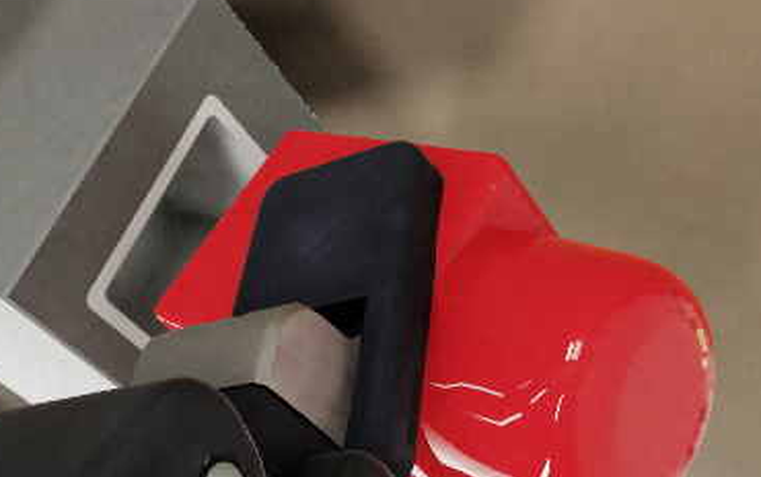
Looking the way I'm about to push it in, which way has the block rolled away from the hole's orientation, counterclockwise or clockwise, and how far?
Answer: Clockwise, 3°.

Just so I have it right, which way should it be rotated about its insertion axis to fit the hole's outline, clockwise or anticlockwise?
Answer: Anticlockwise

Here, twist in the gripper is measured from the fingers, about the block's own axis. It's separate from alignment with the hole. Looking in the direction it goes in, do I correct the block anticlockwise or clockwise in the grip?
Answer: anticlockwise

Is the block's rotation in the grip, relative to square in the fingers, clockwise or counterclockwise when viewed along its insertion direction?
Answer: Clockwise

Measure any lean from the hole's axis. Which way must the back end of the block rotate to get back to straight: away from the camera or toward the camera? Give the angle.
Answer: Away from the camera, 10°

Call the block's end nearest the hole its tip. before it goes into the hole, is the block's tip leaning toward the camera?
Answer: no

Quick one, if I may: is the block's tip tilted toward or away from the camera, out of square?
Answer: Away

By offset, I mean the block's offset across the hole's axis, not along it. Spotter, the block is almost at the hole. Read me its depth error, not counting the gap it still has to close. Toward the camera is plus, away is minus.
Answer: +4 mm

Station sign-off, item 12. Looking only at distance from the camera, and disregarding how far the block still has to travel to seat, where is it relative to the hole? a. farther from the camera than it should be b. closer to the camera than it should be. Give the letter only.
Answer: b

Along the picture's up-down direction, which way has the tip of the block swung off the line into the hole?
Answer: Upward

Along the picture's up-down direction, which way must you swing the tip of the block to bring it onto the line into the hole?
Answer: Downward

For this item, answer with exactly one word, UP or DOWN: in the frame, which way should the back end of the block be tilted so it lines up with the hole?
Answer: UP

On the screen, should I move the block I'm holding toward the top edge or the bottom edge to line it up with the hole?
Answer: top

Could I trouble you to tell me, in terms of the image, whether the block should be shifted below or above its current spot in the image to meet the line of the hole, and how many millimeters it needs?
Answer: Above, 2 mm
